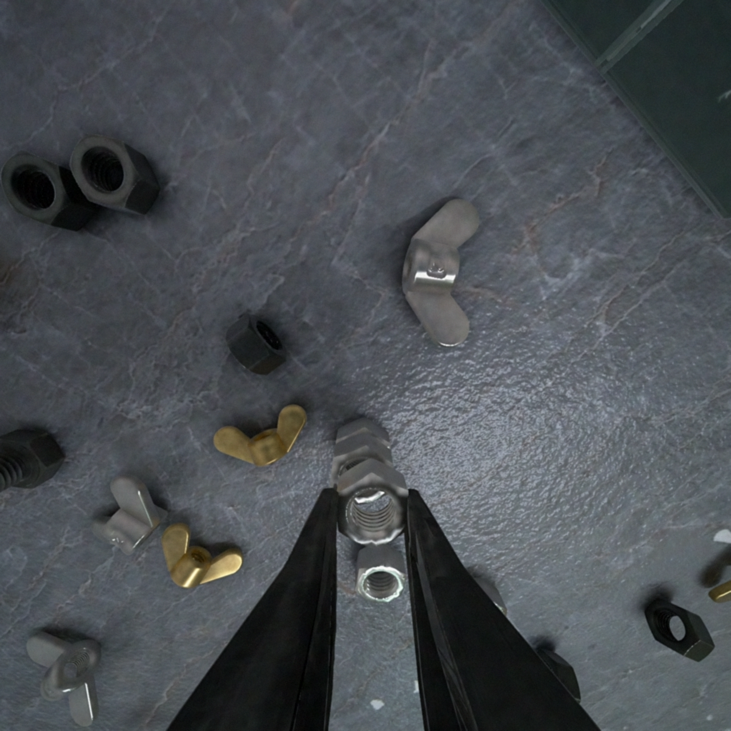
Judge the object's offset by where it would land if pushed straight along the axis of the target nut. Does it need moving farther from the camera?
No.
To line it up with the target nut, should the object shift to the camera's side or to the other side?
the camera's side
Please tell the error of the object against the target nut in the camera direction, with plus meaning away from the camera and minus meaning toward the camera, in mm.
+1.8 mm
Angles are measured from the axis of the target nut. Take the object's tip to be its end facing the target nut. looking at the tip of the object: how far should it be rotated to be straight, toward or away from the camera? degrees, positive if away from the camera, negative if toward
-7°
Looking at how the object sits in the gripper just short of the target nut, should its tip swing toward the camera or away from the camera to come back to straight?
Its tip should swing 7° toward the camera.
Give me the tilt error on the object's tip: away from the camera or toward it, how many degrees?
Away from the camera, 7°
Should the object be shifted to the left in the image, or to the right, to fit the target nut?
It should be shifted to the left.
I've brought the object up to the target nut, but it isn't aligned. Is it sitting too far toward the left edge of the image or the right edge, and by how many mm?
The right edge, 3.9 mm
